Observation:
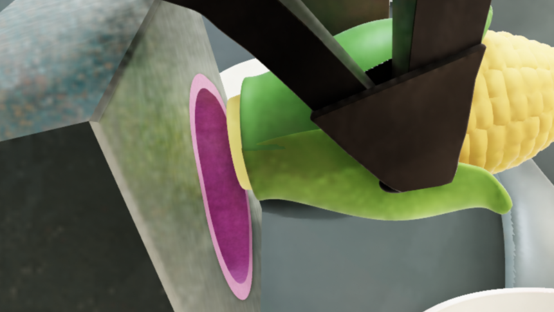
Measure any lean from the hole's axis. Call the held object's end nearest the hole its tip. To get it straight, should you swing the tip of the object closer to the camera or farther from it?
farther
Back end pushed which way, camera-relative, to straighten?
Toward the camera.
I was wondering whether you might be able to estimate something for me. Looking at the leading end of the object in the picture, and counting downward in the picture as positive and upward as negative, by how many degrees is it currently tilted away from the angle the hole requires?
-2.9°
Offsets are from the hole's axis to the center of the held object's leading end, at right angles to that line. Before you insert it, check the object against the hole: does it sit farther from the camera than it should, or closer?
Farther
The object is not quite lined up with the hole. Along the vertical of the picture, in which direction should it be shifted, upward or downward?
Downward
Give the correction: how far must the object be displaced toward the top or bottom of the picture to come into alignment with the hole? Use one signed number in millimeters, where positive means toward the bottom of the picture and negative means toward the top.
+8.6 mm
